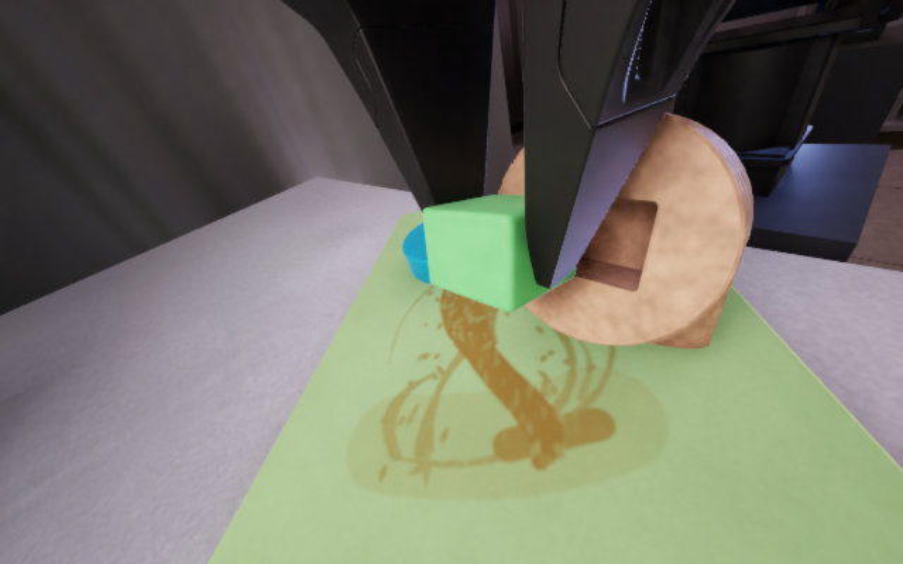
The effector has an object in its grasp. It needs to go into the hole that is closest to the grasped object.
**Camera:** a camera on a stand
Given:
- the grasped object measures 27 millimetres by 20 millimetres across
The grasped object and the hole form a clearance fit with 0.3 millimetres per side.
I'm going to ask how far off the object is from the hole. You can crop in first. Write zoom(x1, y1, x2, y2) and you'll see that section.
zoom(340, 110, 680, 450)
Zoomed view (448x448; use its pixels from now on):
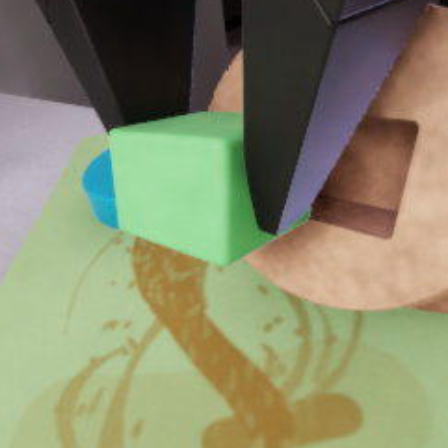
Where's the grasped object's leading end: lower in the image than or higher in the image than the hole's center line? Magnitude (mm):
6.5 mm higher
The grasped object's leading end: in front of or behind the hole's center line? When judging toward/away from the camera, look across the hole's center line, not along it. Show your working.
Leading end at (253, 161), hole at (322, 169)
Gap along the axis ≈ 1.7 mm
Pushed straight in, it lands at (258, 160)
Its miss has a component of 56.1 px away from the viewer
Scale that way ≈ 4.71 px/mm
Offset = 56.1 / 4.71 = 11.9 mm
Final answer: behind
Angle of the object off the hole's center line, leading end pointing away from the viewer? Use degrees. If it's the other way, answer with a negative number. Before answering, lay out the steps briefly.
Leading end at (253, 161)
20 mm back along its center line: (187, 184)
If it were straight, that would be at (192, 183)
The difference has a component of 5.1 px away from the viewer
At about 4.28 px/mm, that's 5.1 / 4.28 = 1.2 mm
Its rear end leans asin(1.2 / 20) = 3° that way, so its leading end points toward the viewer
Final answer: -3
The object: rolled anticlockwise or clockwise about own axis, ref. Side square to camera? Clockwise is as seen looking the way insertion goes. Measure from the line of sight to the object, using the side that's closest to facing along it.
clockwise
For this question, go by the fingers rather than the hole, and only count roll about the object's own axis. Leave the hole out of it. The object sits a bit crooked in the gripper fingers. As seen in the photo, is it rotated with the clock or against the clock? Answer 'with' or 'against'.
against
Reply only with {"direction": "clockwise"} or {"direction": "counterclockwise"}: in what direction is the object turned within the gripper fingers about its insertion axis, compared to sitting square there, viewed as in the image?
{"direction": "counterclockwise"}
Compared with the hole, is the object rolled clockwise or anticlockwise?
anticlockwise
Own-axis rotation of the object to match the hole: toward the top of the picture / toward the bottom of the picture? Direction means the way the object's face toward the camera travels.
down
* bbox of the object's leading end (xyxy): [202, 110, 320, 220]
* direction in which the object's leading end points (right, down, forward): [0.74, -0.29, 0.60]
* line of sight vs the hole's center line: 25°
